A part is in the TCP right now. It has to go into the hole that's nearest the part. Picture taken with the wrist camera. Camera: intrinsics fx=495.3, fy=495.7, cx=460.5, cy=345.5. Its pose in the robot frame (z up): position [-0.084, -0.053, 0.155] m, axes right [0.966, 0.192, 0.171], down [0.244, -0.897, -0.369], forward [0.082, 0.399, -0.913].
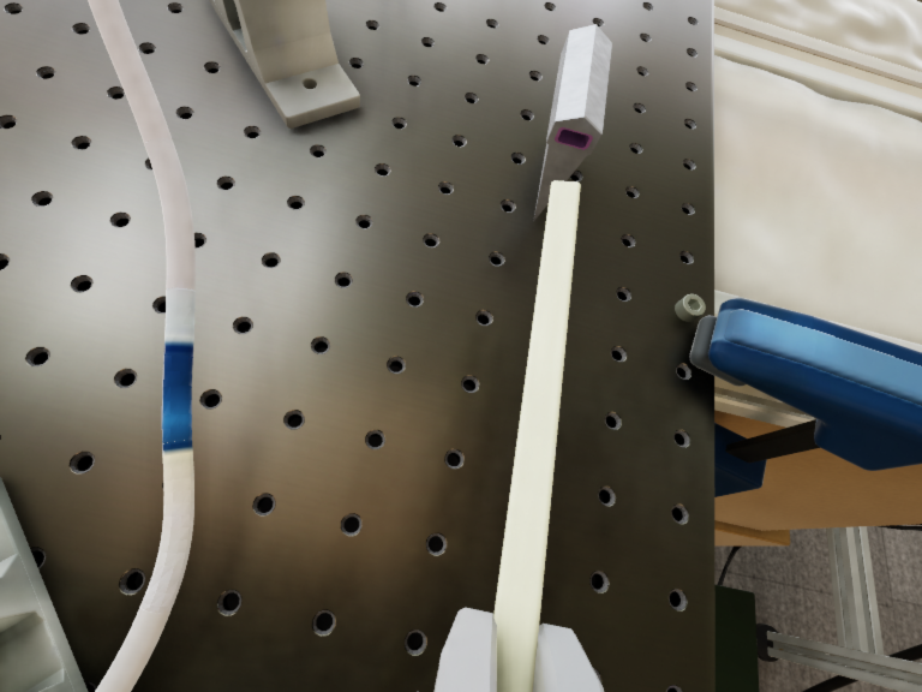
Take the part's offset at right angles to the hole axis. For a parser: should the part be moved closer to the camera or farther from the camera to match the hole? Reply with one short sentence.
It should be moved farther from the camera.
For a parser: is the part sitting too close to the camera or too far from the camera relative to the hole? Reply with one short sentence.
It is too close to the camera.
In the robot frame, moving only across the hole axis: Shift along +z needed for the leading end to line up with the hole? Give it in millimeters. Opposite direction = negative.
-8.1
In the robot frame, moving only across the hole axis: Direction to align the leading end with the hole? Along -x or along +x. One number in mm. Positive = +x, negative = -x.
2.6
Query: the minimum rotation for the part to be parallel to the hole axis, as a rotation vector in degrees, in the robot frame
[4, 0, 0]
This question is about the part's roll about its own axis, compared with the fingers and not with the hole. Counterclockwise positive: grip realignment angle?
-8°
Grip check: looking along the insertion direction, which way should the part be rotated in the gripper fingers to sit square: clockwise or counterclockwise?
Clockwise
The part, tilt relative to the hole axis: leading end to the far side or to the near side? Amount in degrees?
4° to the far side
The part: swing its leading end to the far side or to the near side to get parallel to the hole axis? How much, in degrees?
4° to the near side
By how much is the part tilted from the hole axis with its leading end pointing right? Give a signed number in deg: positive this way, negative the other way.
-1
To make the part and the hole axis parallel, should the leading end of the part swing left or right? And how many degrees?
1° right
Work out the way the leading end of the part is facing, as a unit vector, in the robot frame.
[0.00, 1.00, -0.07]
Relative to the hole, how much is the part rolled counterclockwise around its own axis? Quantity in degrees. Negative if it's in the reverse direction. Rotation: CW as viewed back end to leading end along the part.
15
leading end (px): [565, 185]
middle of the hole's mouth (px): [573, 138]
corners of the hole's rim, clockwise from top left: [562, 128], [590, 136], [584, 148], [556, 141]
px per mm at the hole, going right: 3.2
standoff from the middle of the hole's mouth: 27.0 mm
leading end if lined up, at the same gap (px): [564, 206]
